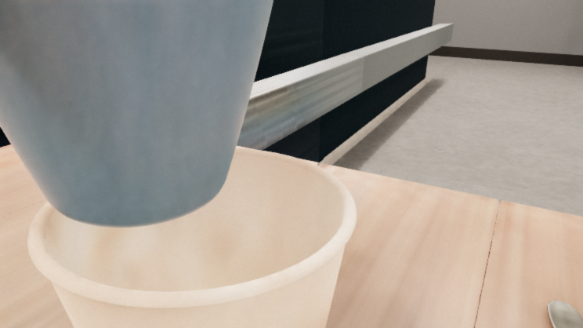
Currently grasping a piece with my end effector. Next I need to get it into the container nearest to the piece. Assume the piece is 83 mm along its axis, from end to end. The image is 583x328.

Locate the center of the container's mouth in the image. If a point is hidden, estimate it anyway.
(203, 198)
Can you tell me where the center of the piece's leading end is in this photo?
(141, 181)
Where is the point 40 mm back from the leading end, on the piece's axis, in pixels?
(125, 43)
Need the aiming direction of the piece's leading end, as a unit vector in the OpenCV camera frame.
[-0.08, 0.87, 0.48]
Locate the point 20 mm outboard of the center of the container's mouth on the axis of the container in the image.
(197, 133)
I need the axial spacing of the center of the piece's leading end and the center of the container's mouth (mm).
4.4 mm
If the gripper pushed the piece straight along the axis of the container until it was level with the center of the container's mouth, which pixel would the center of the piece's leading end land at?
(143, 194)
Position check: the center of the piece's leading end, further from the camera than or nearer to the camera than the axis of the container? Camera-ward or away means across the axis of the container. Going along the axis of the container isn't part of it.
further
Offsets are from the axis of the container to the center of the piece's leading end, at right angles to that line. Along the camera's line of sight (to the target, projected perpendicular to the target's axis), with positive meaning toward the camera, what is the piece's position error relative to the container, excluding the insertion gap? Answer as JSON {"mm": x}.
{"mm": -7.1}
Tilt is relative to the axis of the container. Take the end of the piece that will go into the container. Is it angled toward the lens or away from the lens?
Away from the lens
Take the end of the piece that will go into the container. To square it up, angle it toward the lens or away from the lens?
Toward the lens
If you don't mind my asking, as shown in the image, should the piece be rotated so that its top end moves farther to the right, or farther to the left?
Its top end should move 1.7° farther to the left.
